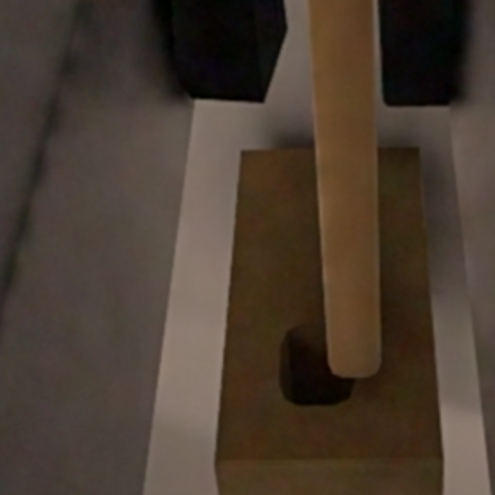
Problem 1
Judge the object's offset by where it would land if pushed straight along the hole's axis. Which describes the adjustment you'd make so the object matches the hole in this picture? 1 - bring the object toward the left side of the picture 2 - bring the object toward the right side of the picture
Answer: 1
